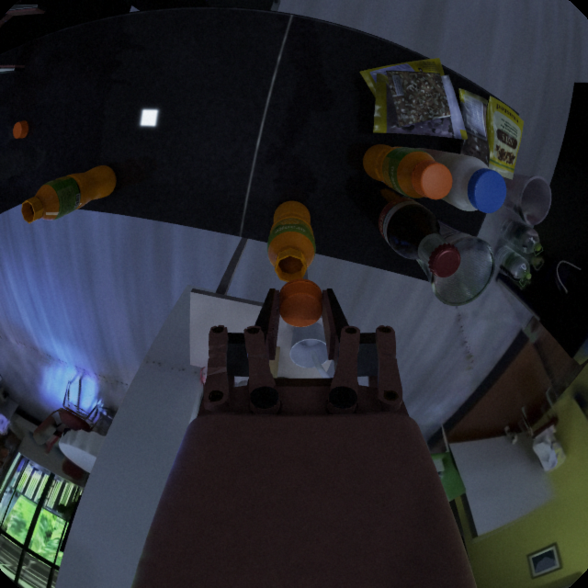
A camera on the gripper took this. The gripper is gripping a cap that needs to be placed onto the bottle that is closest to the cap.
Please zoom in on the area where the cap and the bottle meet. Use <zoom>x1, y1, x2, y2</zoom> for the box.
<zoom>260, 240, 360, 340</zoom>
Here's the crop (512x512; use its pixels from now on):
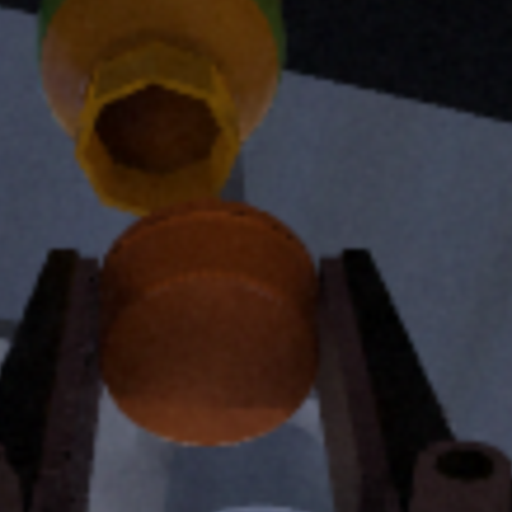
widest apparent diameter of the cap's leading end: 222 px
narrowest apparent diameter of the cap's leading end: 180 px
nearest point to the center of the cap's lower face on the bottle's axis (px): [154, 251]
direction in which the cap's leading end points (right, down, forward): [0.00, -0.57, 0.82]

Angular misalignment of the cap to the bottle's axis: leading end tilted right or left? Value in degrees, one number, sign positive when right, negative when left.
0.2
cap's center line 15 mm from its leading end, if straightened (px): [210, 352]
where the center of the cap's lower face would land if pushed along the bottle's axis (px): [203, 188]
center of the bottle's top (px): [157, 150]
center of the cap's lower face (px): [207, 293]

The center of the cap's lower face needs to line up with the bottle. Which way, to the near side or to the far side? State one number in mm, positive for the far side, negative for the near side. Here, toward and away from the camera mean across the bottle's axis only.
-7.0

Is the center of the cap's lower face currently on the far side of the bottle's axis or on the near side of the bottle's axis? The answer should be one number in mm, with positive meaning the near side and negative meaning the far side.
-7.0

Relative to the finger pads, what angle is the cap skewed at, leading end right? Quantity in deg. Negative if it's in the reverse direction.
-0.5
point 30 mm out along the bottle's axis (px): [155, 244]
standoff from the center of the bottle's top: 32.1 mm
